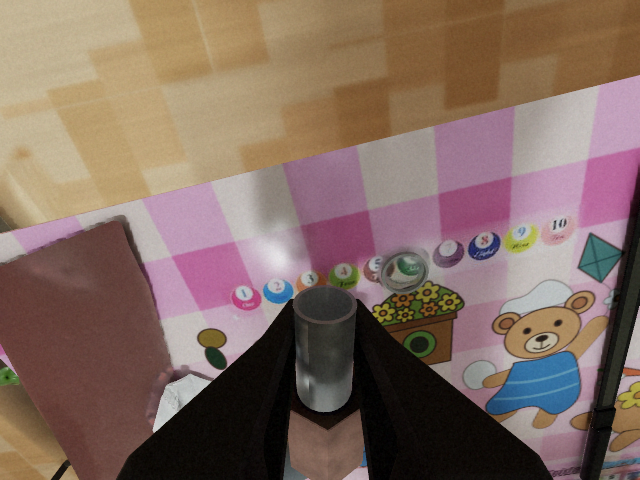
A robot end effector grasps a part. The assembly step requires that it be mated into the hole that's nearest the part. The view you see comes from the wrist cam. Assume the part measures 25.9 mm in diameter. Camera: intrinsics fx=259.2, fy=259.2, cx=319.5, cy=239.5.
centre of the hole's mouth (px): [325, 384]
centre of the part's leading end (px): [324, 384]
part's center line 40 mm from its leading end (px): [324, 316]
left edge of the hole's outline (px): [298, 384]
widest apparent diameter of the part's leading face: 55 px
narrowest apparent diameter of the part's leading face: 49 px
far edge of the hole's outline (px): [324, 361]
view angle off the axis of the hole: 38°
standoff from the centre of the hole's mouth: 0.34 cm
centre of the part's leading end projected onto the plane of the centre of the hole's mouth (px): [324, 389]
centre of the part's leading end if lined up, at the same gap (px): [325, 379]
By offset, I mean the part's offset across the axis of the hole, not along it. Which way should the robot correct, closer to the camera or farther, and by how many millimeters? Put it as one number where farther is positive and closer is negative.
+3.1 mm
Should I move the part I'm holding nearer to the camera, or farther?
I should move it farther.
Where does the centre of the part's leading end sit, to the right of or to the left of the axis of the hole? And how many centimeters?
left, 0.05 cm
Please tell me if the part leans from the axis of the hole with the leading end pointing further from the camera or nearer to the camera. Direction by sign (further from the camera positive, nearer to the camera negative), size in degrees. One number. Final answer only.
-1
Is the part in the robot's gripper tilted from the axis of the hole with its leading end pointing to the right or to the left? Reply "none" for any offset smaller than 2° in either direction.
none
